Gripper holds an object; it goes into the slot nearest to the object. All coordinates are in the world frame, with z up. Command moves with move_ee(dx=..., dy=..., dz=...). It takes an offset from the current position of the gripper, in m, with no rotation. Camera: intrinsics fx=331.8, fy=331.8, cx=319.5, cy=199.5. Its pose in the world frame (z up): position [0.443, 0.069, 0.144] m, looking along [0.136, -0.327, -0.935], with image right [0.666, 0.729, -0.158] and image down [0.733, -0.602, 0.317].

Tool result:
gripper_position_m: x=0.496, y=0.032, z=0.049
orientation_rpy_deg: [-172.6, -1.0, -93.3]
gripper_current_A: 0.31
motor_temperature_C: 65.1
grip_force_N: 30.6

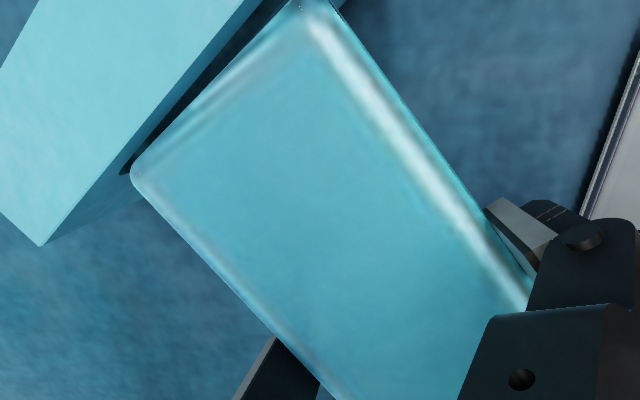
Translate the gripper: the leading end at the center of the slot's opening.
move_ee(dx=-0.002, dy=-0.001, dz=-0.002)

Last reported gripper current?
0.31 A
